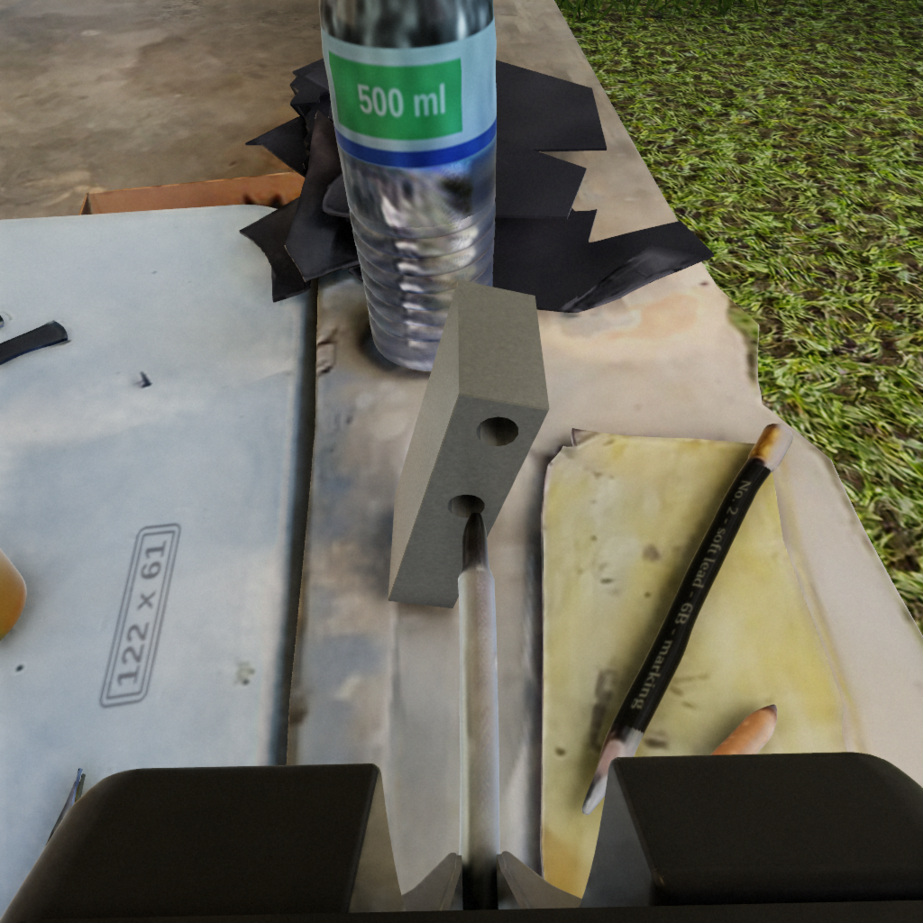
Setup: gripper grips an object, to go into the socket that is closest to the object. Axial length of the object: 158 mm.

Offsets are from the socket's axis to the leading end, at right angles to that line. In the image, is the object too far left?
No
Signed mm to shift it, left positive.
3 mm
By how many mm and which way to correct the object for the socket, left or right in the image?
3 mm left
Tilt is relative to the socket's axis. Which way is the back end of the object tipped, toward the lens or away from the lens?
Toward the lens
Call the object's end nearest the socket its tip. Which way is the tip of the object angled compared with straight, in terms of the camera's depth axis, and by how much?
Away from the camera, 4°
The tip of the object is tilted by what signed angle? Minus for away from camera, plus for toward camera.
-4°
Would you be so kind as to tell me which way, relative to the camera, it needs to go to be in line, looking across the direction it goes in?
Toward the camera
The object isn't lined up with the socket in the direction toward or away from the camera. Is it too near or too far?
Too far
